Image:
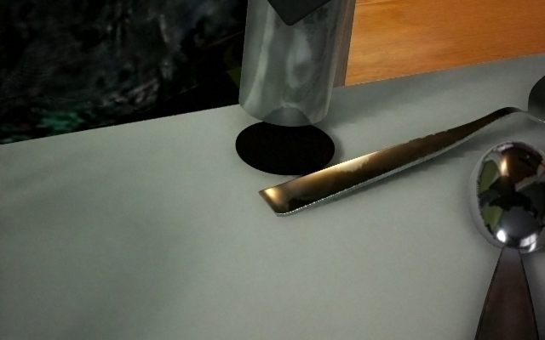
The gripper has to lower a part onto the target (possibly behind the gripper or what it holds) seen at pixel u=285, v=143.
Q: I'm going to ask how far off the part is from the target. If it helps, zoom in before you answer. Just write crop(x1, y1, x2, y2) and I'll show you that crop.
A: crop(180, 0, 410, 230)
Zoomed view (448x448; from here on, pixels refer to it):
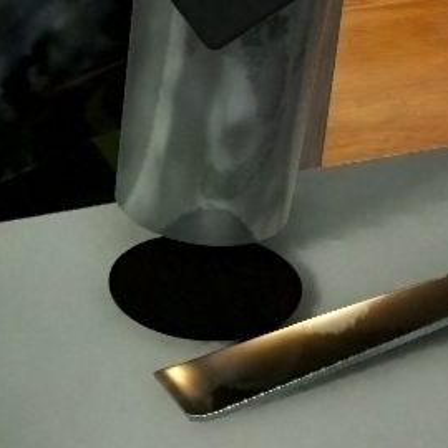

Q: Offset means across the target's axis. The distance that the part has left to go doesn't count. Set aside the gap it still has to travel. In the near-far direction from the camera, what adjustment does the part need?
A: Move it nearer the camera.

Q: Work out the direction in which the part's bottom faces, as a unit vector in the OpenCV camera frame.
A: [-0.12, 0.82, 0.55]

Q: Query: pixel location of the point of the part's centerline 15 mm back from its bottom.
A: (212, 126)

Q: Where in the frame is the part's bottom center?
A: (202, 202)

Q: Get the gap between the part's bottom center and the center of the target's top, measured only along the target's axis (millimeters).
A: 3

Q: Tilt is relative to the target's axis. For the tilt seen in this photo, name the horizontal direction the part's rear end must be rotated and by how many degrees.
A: Left, 3.9°

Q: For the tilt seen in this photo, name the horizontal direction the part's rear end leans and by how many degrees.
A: Right, 3.9°

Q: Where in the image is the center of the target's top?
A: (205, 280)

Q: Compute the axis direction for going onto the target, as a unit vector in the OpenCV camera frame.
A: [-0.05, 0.82, 0.57]

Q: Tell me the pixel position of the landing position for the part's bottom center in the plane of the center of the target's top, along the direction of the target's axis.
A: (201, 217)

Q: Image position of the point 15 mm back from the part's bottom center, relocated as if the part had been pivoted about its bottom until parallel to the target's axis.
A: (207, 126)

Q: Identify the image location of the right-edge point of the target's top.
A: (303, 286)
